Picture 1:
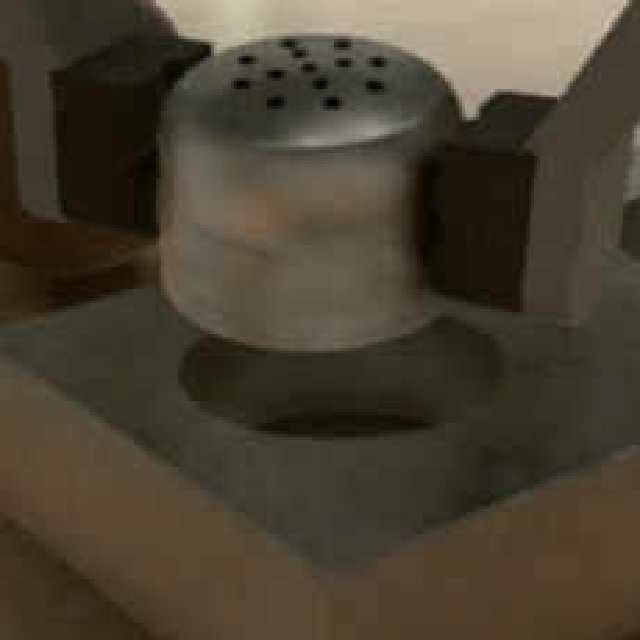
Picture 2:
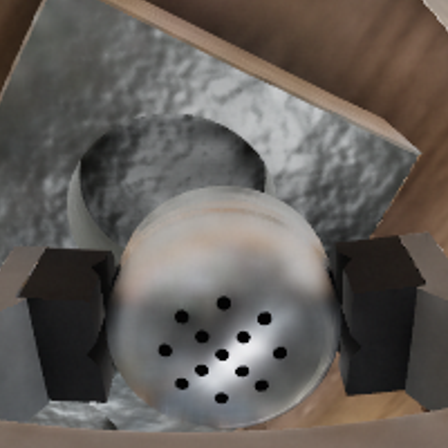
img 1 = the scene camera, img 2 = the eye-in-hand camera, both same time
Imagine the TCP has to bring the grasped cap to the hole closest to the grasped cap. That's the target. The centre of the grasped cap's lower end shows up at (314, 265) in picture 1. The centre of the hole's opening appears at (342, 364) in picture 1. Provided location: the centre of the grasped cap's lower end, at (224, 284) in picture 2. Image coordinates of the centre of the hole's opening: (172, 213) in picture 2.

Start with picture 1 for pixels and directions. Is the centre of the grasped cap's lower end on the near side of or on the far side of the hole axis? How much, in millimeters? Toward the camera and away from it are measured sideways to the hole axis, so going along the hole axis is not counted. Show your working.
Picture 1: leading end at (314, 265), hole at (342, 364)
Picture 2: leading end at (224, 284), hole at (172, 213)
Let g be the gap along the axis, d the offset away from picture 1's camera, and s the offset to the right in picture 1
s ≈ -2.6 mm
In picture 1 it looks 10.6 mm out along the axis: 0.91 g + 0.41 d = 10.6
In picture 2 it looks 11.4 mm out along the axis: 0.43 g + 0.79 d + 0.43 s = 11.4
Solving: g = 6.0 mm, d = 12.6 mm
Answer: 12.6 mm to the far side
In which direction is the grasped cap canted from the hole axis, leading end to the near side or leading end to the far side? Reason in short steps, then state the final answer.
If it were straight, the grasped cap would be seen about 69° from end-on
It's seen about 59° from end-on
Its back end leans 69 - 59 = 10° to the near side, so its leading end points to the far side
Answer: Far side
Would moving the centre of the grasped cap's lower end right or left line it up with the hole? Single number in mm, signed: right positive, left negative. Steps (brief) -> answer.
Leading end at (314, 265), hole at (342, 364)
Gap along the axis ≈ 6.0 mm
Pushed straight in, it lands at (316, 318)
Its miss has a component of 24.4 px left
Scale that way ≈ 9.51 px/mm
Offset = 24.4 / 9.51 = 2.6 mm
Answer: 2.6
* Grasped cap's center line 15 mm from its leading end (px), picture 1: (311, 137)
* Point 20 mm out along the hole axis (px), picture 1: (337, 174)
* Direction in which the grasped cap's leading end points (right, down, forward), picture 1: [0.02, 0.78, 0.63]
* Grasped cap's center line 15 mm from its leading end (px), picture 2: (223, 327)
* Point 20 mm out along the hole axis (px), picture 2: (171, 279)
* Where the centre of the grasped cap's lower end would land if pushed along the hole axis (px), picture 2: (221, 265)
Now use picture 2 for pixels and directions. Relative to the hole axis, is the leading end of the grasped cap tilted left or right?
Right
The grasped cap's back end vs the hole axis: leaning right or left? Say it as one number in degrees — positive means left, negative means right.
4
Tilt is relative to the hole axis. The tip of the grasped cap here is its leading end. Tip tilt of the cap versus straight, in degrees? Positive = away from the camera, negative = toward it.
+9°
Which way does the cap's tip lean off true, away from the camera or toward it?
Away
